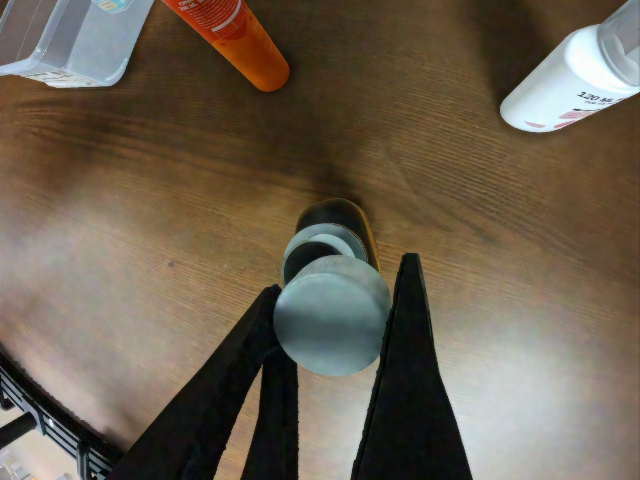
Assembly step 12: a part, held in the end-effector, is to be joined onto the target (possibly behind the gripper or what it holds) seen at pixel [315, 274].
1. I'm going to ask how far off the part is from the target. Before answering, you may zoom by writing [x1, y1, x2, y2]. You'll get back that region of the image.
[250, 200, 450, 400]
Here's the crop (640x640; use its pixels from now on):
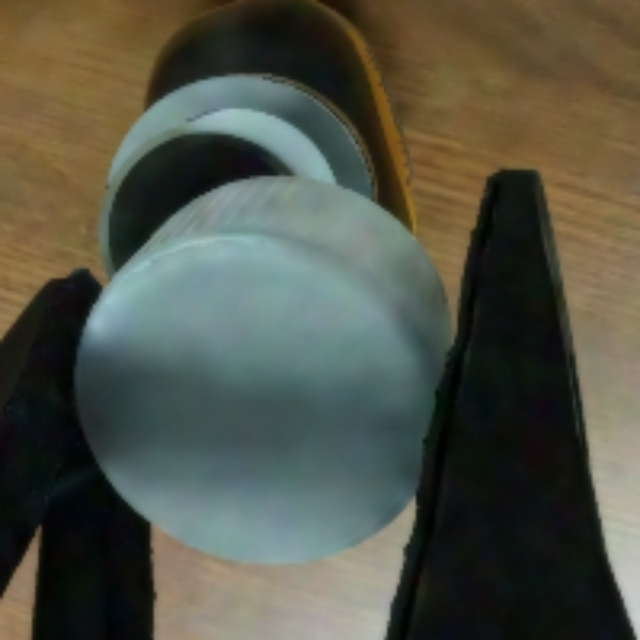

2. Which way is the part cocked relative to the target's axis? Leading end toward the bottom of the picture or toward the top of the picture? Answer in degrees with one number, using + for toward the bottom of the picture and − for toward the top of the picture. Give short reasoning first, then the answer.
Leading end at [287, 334]
10 mm back along its center line: [265, 380]
If it were straight, that would be at [272, 367]
The difference has a component of 13.7 px toward the bottom of the picture
At about 11.53 px/mm, that's 13.7 / 11.53 = 1.2 mm
Its rear end leans asin(1.2 / 10) = 7° that way, so its leading end points toward the top of the picture
Answer: -7

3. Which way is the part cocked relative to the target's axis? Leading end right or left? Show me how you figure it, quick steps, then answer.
Leading end at [287, 334]
10 mm back along its center line: [265, 380]
If it were straight, that would be at [272, 367]
The difference has a component of 7.1 px left
At about 12.12 px/mm, that's 7.1 / 12.12 = 0.6 mm
Its rear end leans asin(0.6 / 10) = 3° that way, so its leading end points right
Answer: right

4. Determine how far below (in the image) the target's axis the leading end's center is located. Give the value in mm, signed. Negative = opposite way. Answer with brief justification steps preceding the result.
Leading end at [287, 334], target at [210, 238]
Gap along the axis ≈ 4.3 mm
Pushed straight on, it lands at [293, 322]
Its miss has a component of 80.6 px toward the bottom of the picture
Scale that way ≈ 10.27 px/mm
Offset = 80.6 / 10.27 = 7.8 mm
Answer: 7.8

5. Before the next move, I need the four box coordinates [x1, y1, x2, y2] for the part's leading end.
[130, 174, 452, 477]

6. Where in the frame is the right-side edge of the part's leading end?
[453, 343]

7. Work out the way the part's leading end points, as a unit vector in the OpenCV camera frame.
[0.24, -0.19, 0.95]
